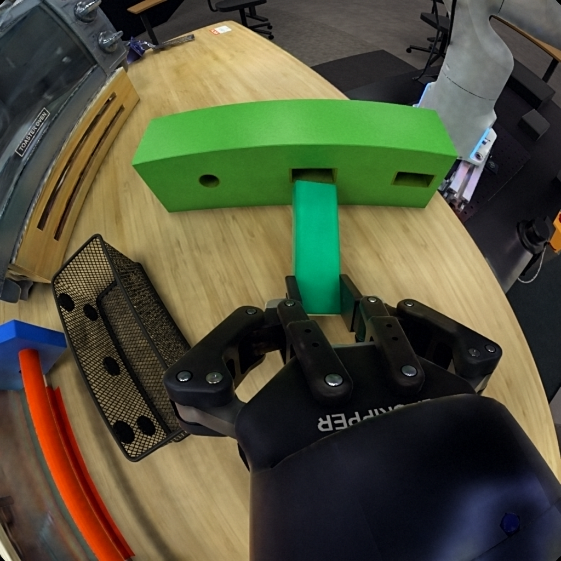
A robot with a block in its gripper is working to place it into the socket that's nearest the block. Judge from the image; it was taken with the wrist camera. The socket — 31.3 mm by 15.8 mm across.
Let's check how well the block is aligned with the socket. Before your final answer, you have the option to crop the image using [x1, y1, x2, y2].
[230, 130, 430, 330]
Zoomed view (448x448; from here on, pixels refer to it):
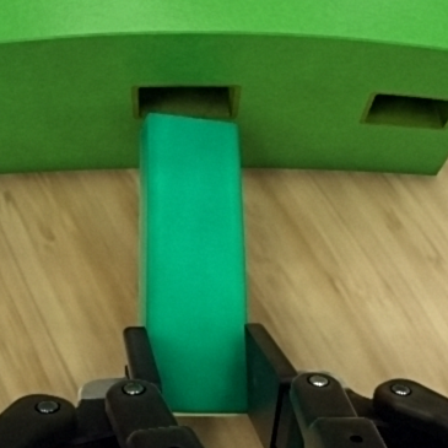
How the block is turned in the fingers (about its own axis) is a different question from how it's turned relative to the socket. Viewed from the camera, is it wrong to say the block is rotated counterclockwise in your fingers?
Yes
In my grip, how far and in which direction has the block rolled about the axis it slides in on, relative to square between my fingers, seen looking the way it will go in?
6° clockwise
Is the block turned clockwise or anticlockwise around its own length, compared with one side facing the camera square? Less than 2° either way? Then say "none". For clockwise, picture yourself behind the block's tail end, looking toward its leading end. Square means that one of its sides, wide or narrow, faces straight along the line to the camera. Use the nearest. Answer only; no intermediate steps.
clockwise
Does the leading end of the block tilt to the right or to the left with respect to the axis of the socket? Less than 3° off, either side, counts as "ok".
ok
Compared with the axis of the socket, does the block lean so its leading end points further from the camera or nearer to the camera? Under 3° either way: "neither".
nearer
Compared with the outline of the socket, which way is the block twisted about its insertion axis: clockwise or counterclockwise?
It's twisted clockwise.
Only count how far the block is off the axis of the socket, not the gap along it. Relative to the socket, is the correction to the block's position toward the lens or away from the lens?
Toward the lens
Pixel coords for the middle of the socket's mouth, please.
(185, 102)
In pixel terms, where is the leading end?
(188, 127)
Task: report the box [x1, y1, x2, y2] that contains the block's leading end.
[138, 110, 238, 142]
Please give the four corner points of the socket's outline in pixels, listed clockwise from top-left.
(136, 87), (235, 86), (231, 117), (138, 118)
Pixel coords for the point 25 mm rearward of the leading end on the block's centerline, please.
(190, 197)
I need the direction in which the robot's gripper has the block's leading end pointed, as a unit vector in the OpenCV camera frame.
[0.02, -0.98, 0.18]
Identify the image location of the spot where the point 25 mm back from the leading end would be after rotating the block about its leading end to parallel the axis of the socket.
(191, 192)
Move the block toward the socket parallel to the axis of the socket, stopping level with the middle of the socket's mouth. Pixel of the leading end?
(186, 106)
